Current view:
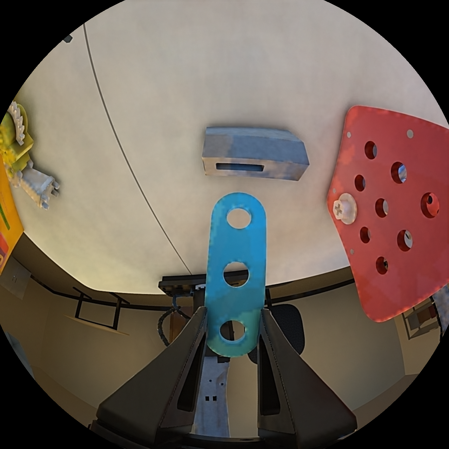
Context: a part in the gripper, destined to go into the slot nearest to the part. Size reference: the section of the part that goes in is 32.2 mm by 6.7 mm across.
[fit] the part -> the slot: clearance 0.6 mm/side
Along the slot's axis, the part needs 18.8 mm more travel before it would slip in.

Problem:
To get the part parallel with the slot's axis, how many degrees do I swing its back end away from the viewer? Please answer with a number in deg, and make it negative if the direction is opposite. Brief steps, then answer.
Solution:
If it were straight, the part would be seen about 63° from end-on
It's seen about 62° from end-on
Its back end leans 63 - 62 = 1° toward the viewer, so its leading end points away from the viewer
Final answer: 1
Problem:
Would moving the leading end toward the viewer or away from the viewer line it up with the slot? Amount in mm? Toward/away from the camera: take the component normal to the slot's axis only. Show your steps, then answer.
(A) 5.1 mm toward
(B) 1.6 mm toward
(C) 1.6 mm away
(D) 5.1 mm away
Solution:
Leading end at (239, 194), slot at (239, 167)
Gap along the axis ≈ 18.8 mm
Pushed straight in, it lands at (239, 171)
Its miss has a component of 4.1 px away from the viewer
Scale that way ≈ 0.81 px/mm
Offset = 4.1 / 0.81 = 5.1 mm
Final answer: A
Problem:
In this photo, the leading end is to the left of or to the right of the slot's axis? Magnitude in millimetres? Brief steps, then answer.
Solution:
Leading end at (239, 194), slot at (239, 167)
Gap along the axis ≈ 18.8 mm
Pushed straight in, it lands at (239, 171)
Its miss has a component of 0.1 px to the left
Scale that way ≈ 1.41 px/mm
Offset = 0.1 / 1.41 = 0.1 mm
Final answer: 0.1 mm left
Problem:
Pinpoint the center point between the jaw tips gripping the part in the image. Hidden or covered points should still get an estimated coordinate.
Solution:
(233, 314)
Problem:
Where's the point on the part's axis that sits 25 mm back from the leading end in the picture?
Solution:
(238, 229)
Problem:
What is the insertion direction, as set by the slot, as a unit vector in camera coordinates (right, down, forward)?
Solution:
[0.05, -0.96, 0.29]
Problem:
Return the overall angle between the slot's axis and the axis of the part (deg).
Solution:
1
